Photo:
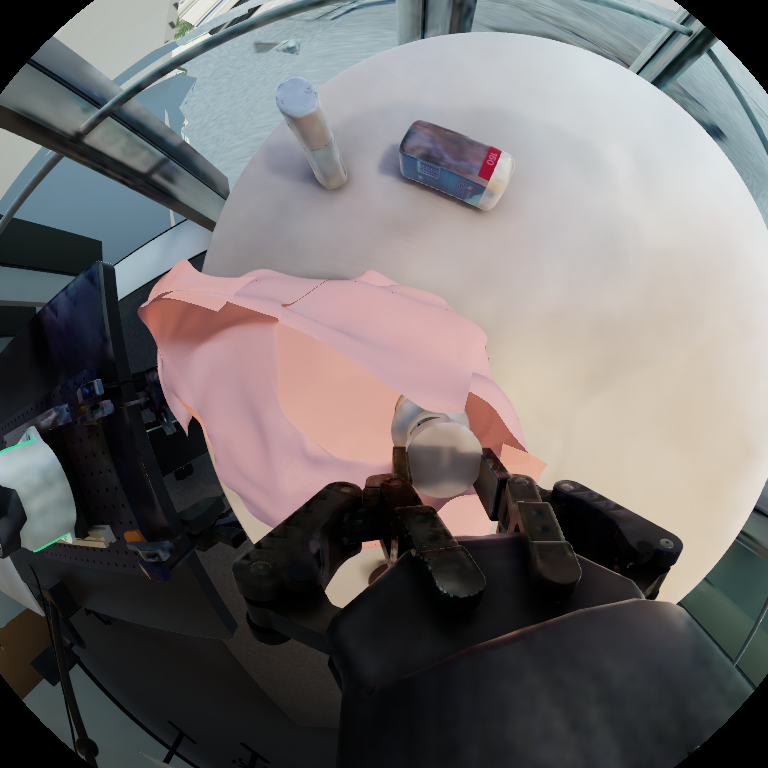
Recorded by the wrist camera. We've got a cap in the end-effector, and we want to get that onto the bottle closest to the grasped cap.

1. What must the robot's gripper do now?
It's lined up and straight, so guide it straight on.
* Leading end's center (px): (441, 454)
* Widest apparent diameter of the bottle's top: 50 px
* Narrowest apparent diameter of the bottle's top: 47 px
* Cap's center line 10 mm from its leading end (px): (443, 460)
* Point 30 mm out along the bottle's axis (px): (438, 455)
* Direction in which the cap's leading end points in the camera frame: [0.05, -0.11, 0.99]
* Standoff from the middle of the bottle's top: 34 mm
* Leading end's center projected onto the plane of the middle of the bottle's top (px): (435, 437)
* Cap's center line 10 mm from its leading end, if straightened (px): (443, 460)
